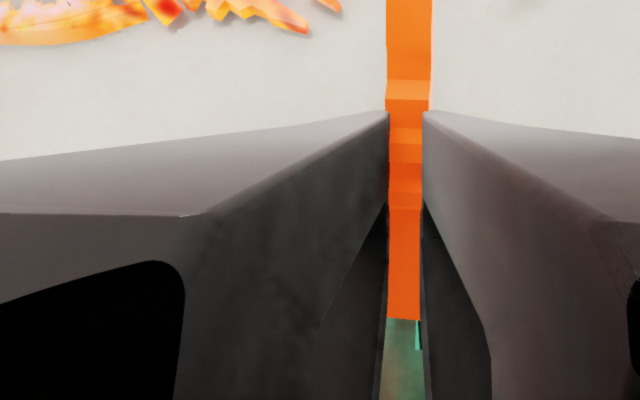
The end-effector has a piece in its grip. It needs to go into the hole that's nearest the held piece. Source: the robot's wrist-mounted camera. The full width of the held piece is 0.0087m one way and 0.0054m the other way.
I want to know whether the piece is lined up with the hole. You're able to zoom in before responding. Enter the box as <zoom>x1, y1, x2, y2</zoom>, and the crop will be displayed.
<zoom>200, 40, 560, 400</zoom>
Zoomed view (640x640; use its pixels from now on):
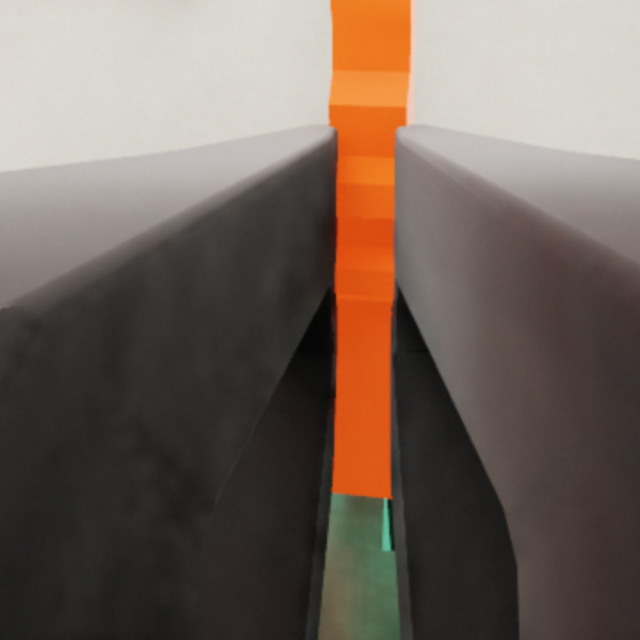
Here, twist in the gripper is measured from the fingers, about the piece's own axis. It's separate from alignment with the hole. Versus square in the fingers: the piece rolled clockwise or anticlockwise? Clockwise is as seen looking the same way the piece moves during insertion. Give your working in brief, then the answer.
Across its leading end, its midline runs from [332, 486] to [398, 493]
Square in the fingers, that would run from [331, 488] to [398, 491]
So it's rolled about 7° clockwise
So: Clockwise
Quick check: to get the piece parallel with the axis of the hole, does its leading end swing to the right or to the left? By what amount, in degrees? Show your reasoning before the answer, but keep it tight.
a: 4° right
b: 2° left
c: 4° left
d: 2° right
Leading end at [365, 489]
30 mm back along its center line: [369, 140]
If it were straight, that would be at [338, 140]
The difference has a component of 31.6 px to the right
At about 14.08 px/mm, that's 31.6 / 14.08 = 2.2 mm
Its tail end leans asin(2.2 / 30) = 4° that way, so its leading end points to the left
So: a
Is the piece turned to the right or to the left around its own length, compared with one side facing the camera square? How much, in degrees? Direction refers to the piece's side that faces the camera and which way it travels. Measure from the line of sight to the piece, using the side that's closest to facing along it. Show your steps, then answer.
Across its leading end, its midline runs from [332, 486] to [398, 493]
Square to the camera, that would run from [331, 488] to [398, 491]
So it's rolled about 7° to the left
So: Left, 7°
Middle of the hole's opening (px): [435, 506]
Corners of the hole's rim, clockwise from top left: [384, 467], [483, 466], [491, 550], [382, 550]
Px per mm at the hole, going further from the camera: 7.2
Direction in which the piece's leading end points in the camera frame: [0.04, 0.90, 0.43]
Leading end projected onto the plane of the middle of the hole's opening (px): [366, 509]
